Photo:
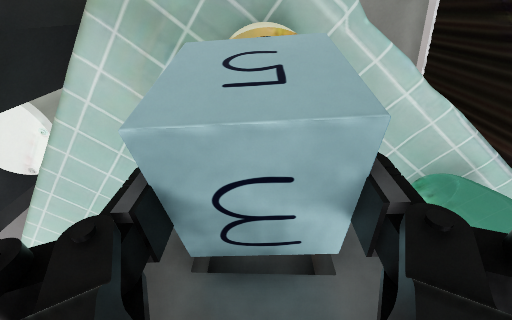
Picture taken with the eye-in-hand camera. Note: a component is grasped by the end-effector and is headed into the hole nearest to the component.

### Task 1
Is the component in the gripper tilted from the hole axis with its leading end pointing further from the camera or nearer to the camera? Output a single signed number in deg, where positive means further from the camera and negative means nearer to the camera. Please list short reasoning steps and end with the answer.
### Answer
If it were straight, the component would be seen about 49° from end-on
It's seen about 39° from end-on
Its rear end leans 49 - 39 = 10° nearer to the camera, so its leading end points further from the camera
=> 10
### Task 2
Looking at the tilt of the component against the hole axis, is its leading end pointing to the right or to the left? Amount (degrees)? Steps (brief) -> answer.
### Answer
Leading end at [262, 192]
50 mm back along its center line: [256, 113]
If it were straight, that would be at [266, 104]
The difference has a component of 8.8 px to the left
At about 2.42 px/mm, that's 8.8 / 2.42 = 3.6 mm
Its rear end leans asin(3.6 / 50) = 4° that way, so its leading end points to the right
=> Right, 4°
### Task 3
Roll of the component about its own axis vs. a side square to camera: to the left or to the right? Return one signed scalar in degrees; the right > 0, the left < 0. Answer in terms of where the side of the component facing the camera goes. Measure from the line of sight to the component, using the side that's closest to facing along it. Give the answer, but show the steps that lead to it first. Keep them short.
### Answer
Across its leading end, its midline runs from [204, 194] to [322, 190]
Square to the camera, that would run from [203, 197] to [321, 188]
So it's rolled about 3° to the left
=> -3
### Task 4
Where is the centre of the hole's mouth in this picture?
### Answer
[262, 214]
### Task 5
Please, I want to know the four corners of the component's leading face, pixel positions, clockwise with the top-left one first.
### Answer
[213, 153], [311, 148], [339, 254], [190, 257]
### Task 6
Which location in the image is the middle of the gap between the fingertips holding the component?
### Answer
[259, 164]
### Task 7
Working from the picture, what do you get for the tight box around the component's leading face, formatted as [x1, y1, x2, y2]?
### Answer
[190, 148, 339, 257]
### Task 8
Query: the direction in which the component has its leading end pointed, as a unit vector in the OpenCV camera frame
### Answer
[0.07, 0.73, 0.68]
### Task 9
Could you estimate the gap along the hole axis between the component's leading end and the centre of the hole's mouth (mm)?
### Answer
16.7 mm
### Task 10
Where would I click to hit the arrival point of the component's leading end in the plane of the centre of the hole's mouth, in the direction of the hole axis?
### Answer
[261, 214]
